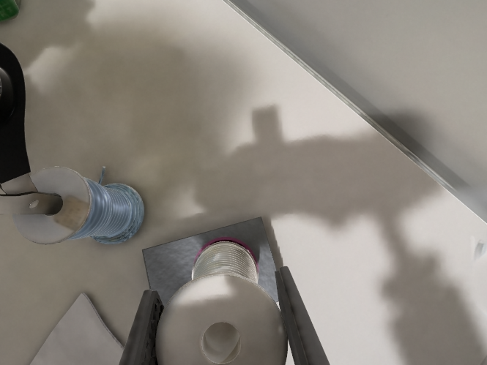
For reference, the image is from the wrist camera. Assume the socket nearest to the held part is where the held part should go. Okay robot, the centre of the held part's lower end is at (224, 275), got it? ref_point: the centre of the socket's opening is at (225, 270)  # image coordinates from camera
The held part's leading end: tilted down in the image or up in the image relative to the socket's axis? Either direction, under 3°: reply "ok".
up

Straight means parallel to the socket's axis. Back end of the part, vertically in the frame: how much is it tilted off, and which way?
5°, down
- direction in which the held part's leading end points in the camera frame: [0.01, 0.12, 0.99]
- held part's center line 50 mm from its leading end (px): (223, 296)
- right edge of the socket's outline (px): (255, 270)
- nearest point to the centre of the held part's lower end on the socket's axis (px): (225, 275)
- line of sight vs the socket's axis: 9°

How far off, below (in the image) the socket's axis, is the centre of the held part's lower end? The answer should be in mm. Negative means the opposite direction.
-1
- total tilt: 5°
